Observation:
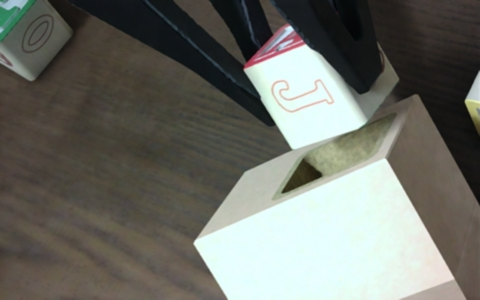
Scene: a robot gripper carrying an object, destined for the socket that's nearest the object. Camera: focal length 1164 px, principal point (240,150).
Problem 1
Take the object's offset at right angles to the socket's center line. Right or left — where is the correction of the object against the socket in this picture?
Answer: Left

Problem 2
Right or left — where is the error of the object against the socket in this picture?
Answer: Right

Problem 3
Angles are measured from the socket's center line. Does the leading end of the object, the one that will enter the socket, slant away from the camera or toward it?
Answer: away

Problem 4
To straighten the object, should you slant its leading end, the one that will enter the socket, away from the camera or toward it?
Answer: toward

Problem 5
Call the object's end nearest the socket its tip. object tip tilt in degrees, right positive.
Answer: 2
